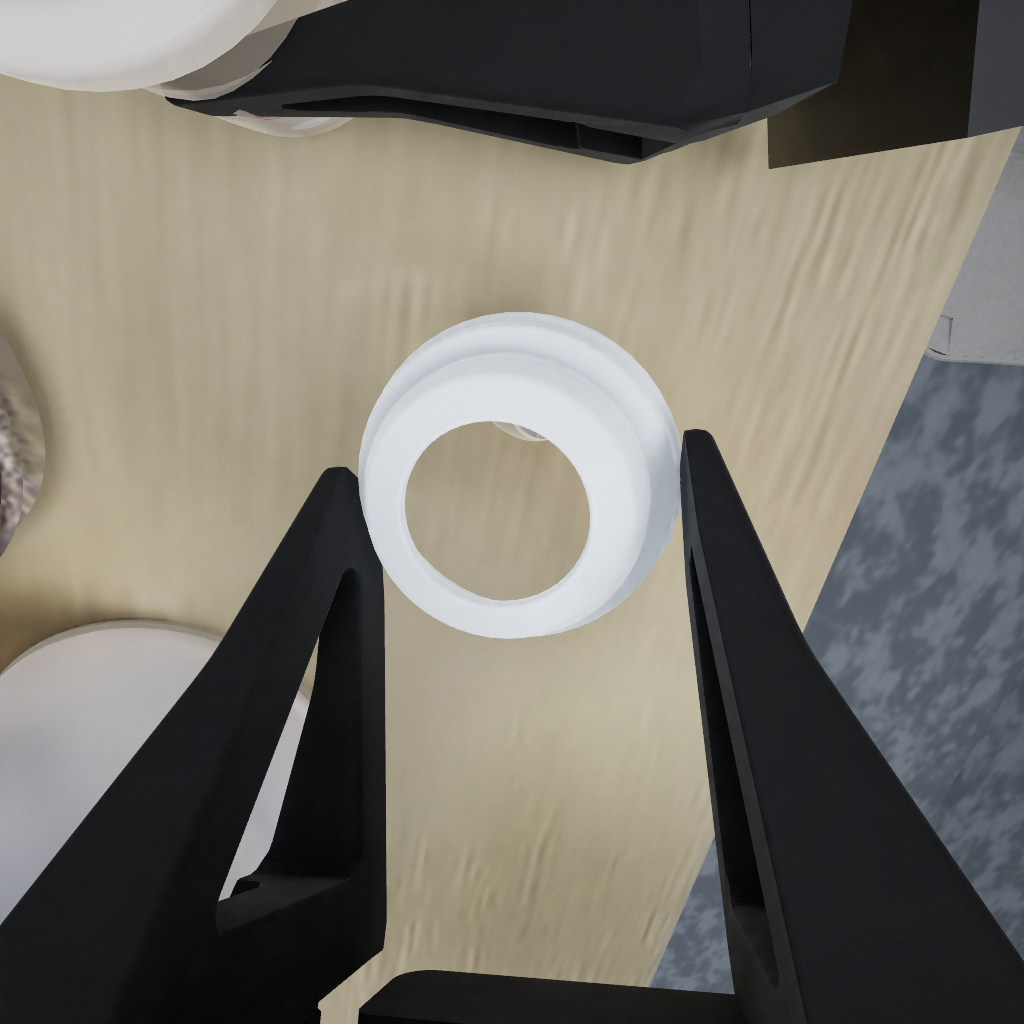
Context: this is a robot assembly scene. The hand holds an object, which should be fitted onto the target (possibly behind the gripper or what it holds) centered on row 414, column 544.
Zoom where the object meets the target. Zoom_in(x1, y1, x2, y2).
zoom_in(350, 330, 780, 760)
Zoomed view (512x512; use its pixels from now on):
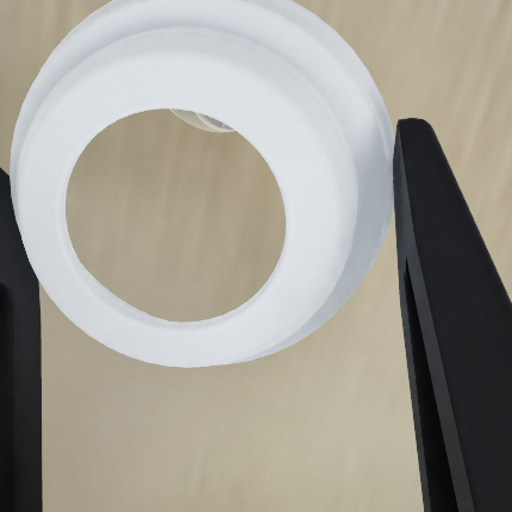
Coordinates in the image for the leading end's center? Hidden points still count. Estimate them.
[203, 174]
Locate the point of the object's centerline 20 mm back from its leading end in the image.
[177, 214]
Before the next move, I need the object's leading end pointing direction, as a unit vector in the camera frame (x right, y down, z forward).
[0.16, -0.28, 0.95]
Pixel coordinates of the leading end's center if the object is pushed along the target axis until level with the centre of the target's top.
[200, 146]
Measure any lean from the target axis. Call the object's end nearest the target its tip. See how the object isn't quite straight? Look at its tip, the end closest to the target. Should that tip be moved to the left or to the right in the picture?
Left
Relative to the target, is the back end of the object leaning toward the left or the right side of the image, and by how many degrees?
Toward the left side, 9 degrees
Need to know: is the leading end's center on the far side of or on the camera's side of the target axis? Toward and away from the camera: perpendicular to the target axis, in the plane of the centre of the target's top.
far side
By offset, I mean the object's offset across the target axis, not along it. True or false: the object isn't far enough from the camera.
False
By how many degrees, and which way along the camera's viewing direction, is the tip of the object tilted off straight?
10° away from the camera
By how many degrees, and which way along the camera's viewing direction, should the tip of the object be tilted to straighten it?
10° toward the camera
